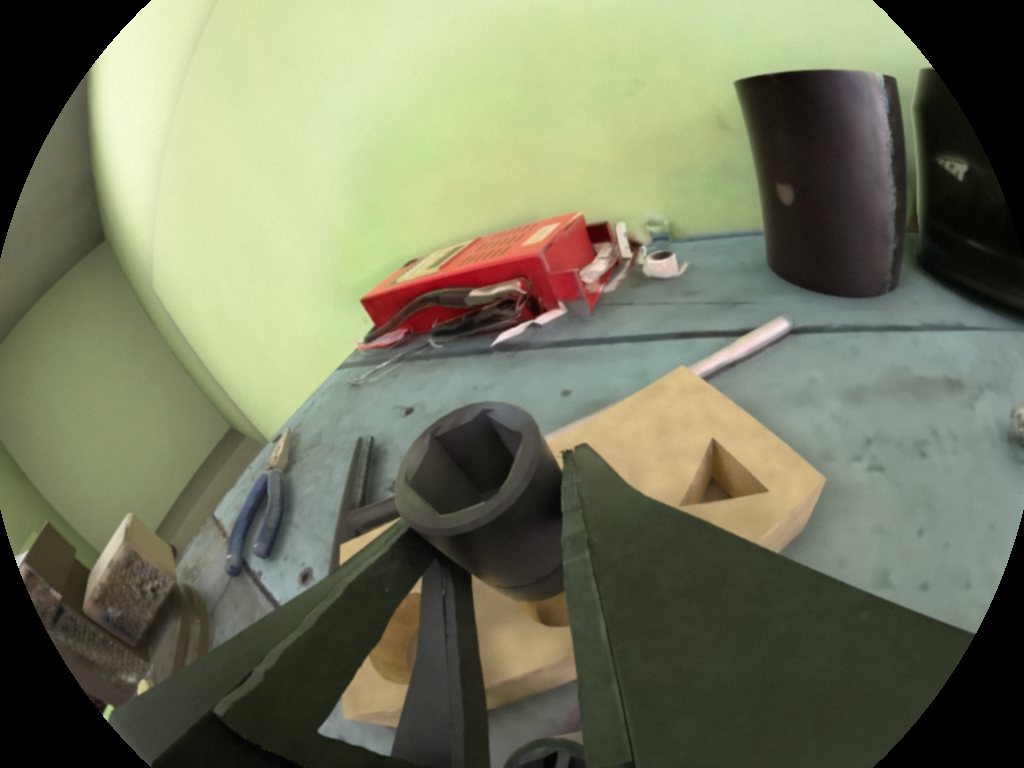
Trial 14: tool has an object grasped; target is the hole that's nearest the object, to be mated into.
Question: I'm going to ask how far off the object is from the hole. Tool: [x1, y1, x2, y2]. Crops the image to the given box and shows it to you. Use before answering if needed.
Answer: [400, 400, 750, 750]
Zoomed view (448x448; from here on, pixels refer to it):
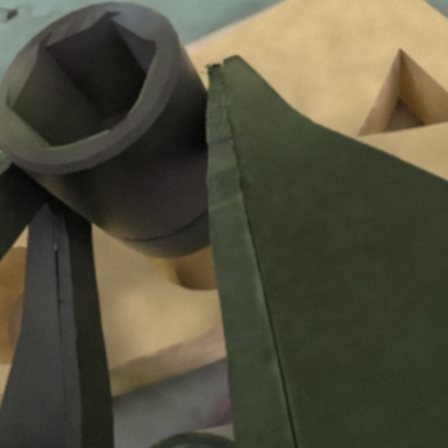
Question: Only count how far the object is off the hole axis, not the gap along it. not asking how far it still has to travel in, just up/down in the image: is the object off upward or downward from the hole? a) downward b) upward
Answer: a
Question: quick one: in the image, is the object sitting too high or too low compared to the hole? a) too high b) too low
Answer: b
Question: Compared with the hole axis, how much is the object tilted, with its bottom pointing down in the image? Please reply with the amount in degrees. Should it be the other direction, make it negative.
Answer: -2
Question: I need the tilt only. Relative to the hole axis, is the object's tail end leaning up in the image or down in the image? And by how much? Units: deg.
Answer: 2° down
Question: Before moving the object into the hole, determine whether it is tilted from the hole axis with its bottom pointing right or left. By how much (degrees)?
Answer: 0°
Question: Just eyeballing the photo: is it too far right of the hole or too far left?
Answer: It's too far left.
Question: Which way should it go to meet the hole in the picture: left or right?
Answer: Right
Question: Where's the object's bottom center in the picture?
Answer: (174, 190)
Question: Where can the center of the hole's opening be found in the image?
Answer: (210, 221)
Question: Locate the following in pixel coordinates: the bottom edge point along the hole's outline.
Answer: (216, 290)
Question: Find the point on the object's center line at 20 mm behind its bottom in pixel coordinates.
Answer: (132, 141)
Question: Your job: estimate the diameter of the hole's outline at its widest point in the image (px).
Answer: 147
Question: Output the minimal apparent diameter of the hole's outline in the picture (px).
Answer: 126
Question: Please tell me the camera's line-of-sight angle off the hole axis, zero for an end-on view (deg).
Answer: 27
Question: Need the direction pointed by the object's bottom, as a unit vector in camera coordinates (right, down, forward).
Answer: [0.39, 0.72, 0.58]
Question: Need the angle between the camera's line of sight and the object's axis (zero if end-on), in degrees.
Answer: 31
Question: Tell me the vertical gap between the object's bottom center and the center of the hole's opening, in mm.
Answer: 22.2
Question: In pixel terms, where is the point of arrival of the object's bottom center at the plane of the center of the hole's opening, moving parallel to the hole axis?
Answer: (207, 229)
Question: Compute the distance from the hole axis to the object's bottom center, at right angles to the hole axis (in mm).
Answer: 2.1
